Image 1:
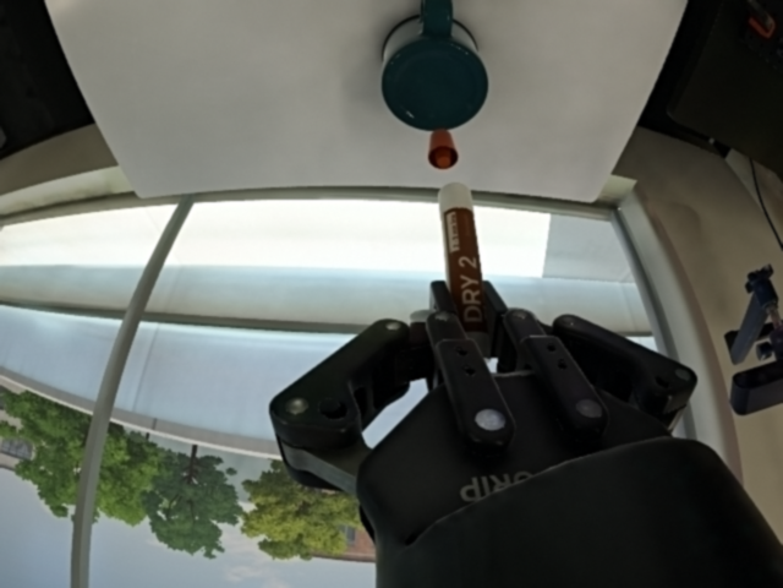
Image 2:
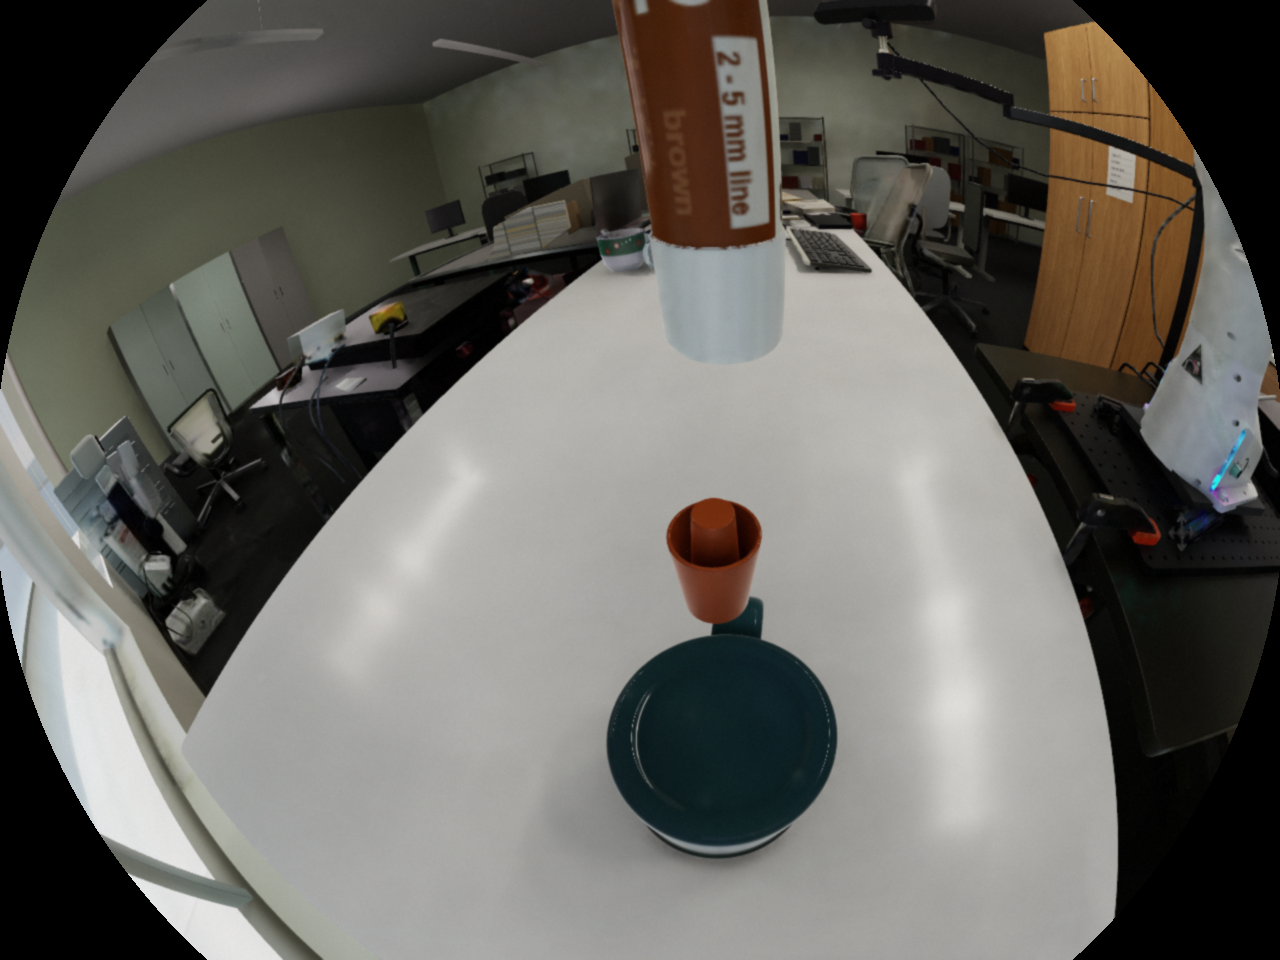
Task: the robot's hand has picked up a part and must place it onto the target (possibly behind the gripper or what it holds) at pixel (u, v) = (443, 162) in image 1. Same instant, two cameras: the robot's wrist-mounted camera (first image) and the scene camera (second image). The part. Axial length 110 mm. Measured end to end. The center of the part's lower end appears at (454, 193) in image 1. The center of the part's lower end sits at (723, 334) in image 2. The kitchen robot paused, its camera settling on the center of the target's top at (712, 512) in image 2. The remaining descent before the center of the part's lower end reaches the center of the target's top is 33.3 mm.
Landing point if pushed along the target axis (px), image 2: (730, 497)
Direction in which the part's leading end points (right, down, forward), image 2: [0.14, 0.66, 0.74]
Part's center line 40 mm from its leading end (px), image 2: (699, 53)
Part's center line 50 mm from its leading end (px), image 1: (464, 275)
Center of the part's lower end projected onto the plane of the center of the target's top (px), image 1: (449, 157)

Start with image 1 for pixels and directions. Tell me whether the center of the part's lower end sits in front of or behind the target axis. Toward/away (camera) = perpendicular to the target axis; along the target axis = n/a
In front

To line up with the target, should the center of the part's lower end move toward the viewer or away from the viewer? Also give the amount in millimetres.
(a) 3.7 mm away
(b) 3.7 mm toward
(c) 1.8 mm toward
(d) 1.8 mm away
a
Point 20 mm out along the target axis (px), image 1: (446, 183)

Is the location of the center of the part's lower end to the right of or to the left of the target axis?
Right
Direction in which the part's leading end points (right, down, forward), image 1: [0.00, -0.91, 0.42]
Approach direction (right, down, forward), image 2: [0.15, 0.75, 0.64]

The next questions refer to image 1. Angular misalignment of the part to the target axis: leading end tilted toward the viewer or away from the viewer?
Toward

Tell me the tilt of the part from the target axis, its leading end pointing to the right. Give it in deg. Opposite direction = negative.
-1
